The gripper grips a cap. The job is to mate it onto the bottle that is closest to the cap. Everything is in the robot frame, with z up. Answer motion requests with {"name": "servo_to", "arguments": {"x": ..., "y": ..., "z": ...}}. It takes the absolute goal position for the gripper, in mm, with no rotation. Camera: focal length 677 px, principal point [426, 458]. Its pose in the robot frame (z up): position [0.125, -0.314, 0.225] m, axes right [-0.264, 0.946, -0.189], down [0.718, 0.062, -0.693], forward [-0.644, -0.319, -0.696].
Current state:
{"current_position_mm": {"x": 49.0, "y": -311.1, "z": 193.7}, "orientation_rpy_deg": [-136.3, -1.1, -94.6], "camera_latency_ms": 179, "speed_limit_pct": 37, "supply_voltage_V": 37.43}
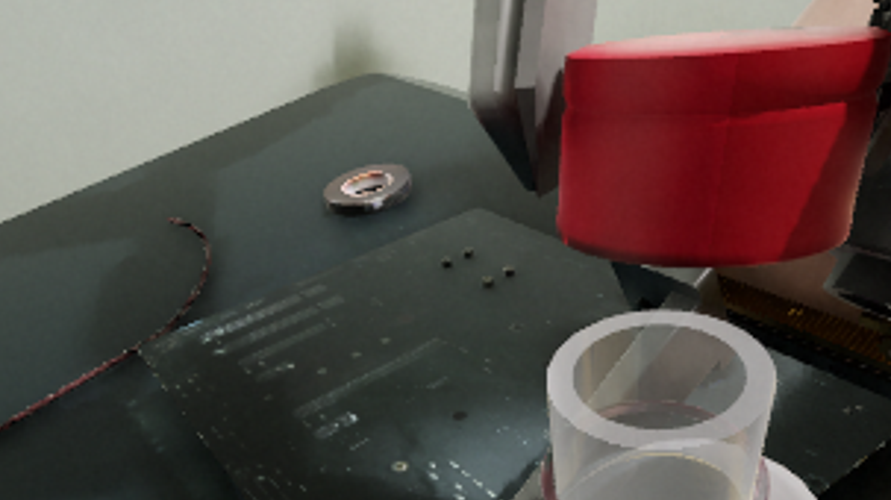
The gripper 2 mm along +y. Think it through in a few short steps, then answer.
Now at {"x": 49.0, "y": -311.1, "z": 193.7}
Move by {"x": 0.0, "y": 2.0, "z": 0.0}
x: 49.0 + 0.0 = 49.0
y: -311.1 + 2.0 = -309.1
z: 193.7 + 0.0 = 193.7
Answer: {"name": "servo_to", "arguments": {"x": 49.0, "y": -309.1, "z": 193.7}}

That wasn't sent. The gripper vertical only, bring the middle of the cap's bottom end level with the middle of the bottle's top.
{"name": "servo_to", "arguments": {"x": 49.0, "y": -311.1, "z": 181.5}}
